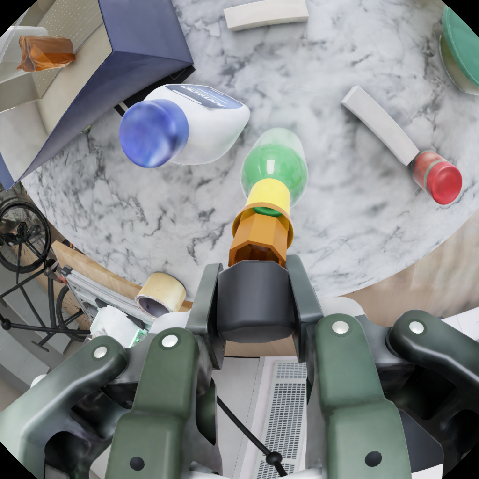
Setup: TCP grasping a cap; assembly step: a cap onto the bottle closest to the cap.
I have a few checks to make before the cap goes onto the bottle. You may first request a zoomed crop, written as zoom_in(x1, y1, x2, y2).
zoom_in(210, 220, 360, 370)
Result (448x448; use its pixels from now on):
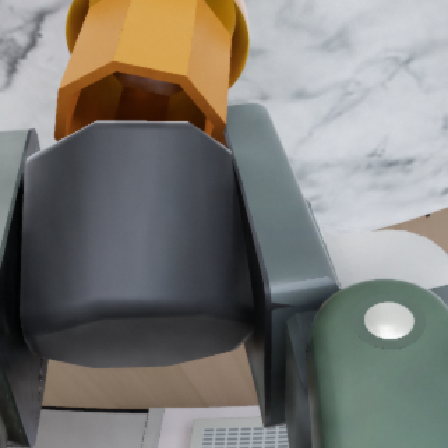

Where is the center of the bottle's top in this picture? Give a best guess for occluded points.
(136, 132)

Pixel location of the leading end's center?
(131, 173)

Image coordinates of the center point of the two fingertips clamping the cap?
(135, 178)

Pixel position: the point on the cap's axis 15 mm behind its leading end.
(138, 290)

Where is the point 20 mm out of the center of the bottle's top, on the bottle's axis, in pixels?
(105, 266)

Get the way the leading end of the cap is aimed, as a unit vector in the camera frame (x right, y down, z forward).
[-0.02, -0.77, 0.64]

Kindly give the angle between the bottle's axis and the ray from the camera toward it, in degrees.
45

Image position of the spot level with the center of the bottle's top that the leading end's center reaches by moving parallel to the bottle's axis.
(136, 148)

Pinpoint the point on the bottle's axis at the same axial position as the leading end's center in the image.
(131, 156)

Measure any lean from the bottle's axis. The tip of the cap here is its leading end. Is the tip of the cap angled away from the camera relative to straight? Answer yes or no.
no

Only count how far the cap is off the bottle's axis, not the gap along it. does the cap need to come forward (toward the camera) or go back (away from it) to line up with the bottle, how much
forward, 3 mm

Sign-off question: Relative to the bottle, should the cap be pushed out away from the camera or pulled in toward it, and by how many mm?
In toward the camera, 3 mm

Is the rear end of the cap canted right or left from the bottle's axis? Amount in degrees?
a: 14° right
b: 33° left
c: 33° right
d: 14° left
a

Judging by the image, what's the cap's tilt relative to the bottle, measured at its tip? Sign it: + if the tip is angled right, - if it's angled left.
-14°

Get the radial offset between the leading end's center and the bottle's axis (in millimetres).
3
